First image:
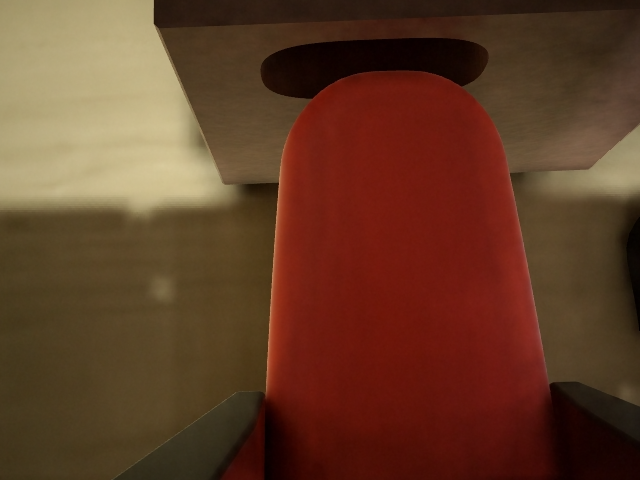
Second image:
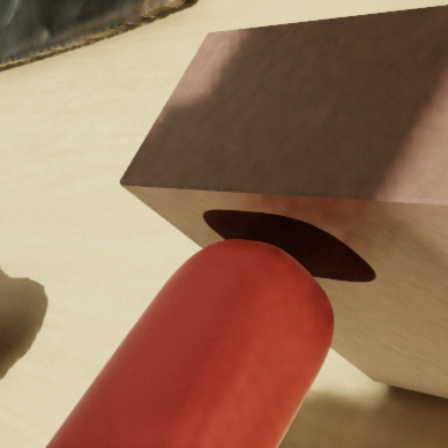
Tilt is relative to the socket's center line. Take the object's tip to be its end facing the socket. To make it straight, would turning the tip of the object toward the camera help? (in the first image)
Yes

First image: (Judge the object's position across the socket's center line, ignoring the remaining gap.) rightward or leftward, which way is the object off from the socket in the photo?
rightward

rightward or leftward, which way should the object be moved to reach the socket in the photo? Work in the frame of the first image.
leftward
